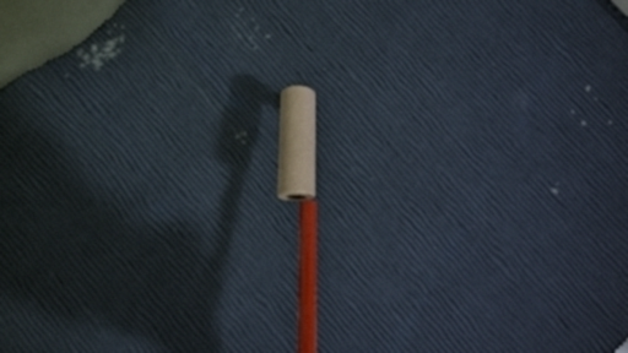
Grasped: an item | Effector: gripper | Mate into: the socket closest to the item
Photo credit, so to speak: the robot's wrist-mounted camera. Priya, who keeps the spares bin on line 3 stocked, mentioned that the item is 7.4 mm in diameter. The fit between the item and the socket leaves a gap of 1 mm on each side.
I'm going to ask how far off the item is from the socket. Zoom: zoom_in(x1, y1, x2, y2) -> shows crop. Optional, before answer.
zoom_in(240, 160, 370, 290)
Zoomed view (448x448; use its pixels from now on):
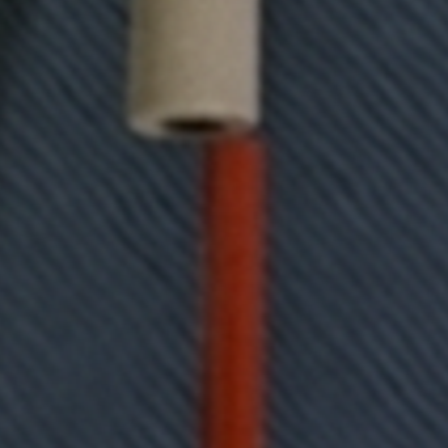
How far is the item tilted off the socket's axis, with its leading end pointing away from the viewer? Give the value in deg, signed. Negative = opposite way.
-1
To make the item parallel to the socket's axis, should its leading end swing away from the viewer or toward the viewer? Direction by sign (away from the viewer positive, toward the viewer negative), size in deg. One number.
1
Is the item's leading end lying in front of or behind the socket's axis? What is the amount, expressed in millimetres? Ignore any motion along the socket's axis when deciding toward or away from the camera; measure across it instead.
Can't tell exactly from this view: somewhere between 4 mm in front and 7 mm behind. I'd look again from closer, or from another side.
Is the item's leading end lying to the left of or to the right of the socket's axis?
right
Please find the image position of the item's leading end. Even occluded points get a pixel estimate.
(232, 144)
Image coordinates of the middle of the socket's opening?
(192, 125)
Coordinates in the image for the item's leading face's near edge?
(233, 138)
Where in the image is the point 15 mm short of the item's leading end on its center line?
(231, 263)
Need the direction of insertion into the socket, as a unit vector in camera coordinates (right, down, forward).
[0.01, -0.96, 0.28]
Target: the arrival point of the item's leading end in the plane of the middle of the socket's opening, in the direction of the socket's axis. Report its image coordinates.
(233, 124)
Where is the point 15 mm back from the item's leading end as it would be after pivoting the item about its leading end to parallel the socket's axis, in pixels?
(231, 263)
